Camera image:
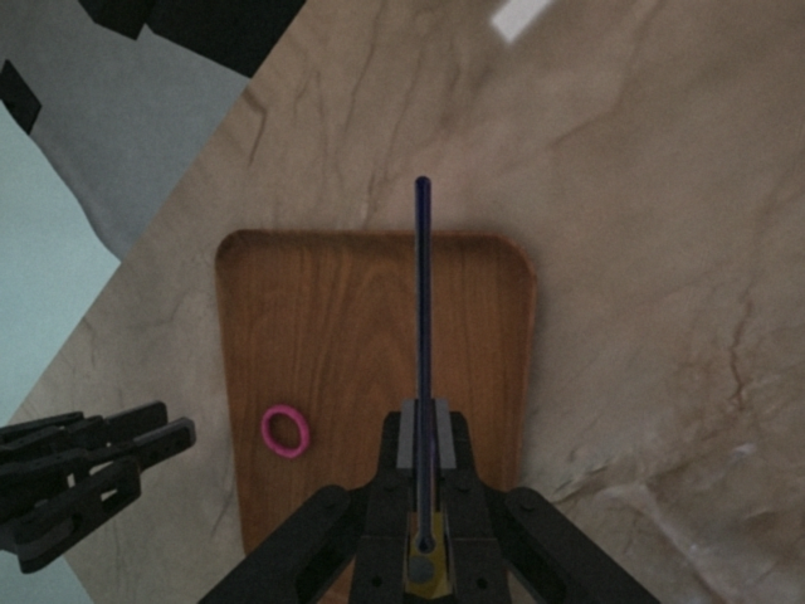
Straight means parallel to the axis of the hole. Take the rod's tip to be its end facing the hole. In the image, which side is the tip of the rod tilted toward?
Right
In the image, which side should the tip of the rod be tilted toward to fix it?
Left
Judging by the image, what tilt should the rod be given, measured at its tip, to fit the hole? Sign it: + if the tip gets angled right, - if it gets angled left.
-2°
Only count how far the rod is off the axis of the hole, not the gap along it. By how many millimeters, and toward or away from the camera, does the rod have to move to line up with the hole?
13.5 mm away from the camera.
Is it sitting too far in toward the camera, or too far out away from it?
Too far in toward the camera
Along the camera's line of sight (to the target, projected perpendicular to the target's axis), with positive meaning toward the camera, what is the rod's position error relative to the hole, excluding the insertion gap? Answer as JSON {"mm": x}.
{"mm": 13.5}
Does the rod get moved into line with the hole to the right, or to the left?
left
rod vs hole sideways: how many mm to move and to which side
2.7 mm, left
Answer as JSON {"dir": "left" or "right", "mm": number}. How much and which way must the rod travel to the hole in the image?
{"dir": "left", "mm": 2.7}
